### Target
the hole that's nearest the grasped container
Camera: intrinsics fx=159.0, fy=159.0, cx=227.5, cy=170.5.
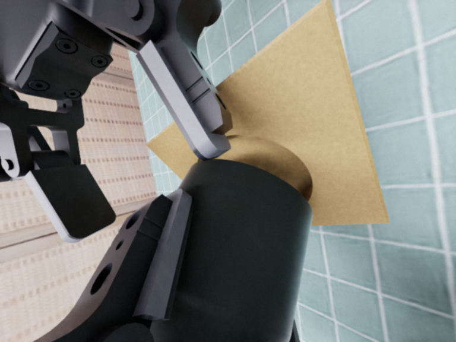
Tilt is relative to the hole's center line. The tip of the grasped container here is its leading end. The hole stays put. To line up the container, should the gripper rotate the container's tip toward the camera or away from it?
Rotate the tip 10.1° away from the camera.
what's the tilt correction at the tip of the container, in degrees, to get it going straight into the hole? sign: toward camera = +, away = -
-10.1°
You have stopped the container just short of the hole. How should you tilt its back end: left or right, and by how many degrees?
Right, 2.6°
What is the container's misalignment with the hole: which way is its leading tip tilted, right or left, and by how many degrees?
Right, 2.6 degrees
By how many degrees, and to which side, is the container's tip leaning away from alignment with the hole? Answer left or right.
2.6 degrees, right
